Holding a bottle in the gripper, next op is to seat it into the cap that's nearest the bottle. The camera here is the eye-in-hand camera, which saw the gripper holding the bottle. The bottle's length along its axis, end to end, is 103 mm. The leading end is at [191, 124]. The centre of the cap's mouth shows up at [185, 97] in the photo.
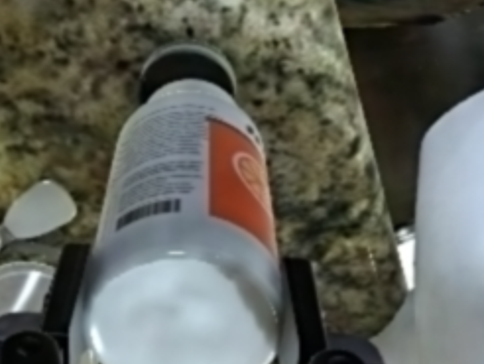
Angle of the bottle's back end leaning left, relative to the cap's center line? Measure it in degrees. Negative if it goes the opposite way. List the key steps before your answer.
Leading end at [191, 124]
50 mm back along its center line: [187, 203]
If it were straight, that would be at [178, 204]
The difference has a component of 8.7 px right
At about 3.25 px/mm, that's 8.7 / 3.25 = 2.7 mm
Its back end leans asin(2.7 / 50) = 3° that way, so its leading end points left
So: -3
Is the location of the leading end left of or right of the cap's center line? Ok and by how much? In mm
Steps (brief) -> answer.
Leading end at [191, 124], cap at [185, 97]
Gap along the axis ≈ 28.5 mm
Pushed straight in, it lands at [196, 89]
Its miss has a component of 9.2 px right
Scale that way ≈ 2.47 px/mm
Offset = 9.2 / 2.47 = 3.7 mm
So: right, 3.7 mm
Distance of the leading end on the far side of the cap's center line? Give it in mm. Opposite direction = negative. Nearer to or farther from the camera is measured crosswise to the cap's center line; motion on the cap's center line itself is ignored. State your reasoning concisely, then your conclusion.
Leading end at [191, 124], cap at [185, 97]
Gap along the axis ≈ 28.5 mm
Pushed straight in, it lands at [196, 89]
Its miss has a component of 8.9 px towards the camera
Scale that way ≈ 2.21 px/mm
Offset = 8.9 / 2.21 = 4.0 mm
So: -4.0
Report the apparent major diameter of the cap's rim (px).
92 px
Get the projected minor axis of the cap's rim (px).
81 px
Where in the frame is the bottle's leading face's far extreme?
[184, 166]
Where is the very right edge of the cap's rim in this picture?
[231, 104]
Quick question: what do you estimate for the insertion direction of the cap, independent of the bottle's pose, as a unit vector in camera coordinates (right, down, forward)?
[0.09, -0.52, 0.85]
